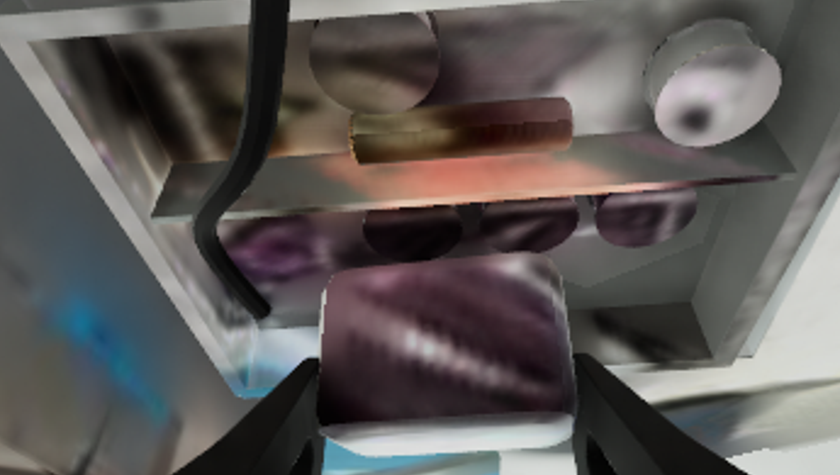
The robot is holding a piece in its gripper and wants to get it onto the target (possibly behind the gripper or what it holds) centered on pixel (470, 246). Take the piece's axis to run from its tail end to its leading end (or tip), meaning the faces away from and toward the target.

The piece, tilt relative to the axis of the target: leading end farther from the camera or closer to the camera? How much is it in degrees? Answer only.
Closer, 13 deg
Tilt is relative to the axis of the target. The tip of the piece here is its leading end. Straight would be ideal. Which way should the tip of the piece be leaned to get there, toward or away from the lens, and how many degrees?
Away from the lens, 13°
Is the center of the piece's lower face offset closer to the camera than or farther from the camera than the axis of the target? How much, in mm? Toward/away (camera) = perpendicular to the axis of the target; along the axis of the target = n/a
Closer, 4.8 mm
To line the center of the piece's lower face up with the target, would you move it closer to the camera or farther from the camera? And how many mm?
Farther, 4.8 mm
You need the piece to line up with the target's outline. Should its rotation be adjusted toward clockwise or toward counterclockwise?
It should be adjusted toward clockwise.
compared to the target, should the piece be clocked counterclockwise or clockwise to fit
clockwise
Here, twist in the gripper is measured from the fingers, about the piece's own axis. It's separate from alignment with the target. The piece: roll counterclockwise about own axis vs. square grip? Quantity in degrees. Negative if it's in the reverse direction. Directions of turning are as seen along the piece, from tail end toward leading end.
10
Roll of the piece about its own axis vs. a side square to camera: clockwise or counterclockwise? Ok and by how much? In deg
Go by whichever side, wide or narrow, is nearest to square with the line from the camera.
Counterclockwise, 9 deg
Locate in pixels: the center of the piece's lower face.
(445, 285)
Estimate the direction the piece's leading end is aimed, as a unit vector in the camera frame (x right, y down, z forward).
[-0.02, -0.86, 0.51]
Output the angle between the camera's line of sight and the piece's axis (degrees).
65 deg
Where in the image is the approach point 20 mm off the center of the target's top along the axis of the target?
(476, 316)
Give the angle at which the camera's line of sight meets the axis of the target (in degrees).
49 deg
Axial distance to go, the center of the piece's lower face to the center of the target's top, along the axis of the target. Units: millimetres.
14.9 mm
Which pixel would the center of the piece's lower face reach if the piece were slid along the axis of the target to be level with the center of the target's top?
(443, 234)
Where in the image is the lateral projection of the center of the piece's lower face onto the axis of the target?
(474, 297)
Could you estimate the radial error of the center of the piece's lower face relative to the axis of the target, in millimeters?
7.7 mm
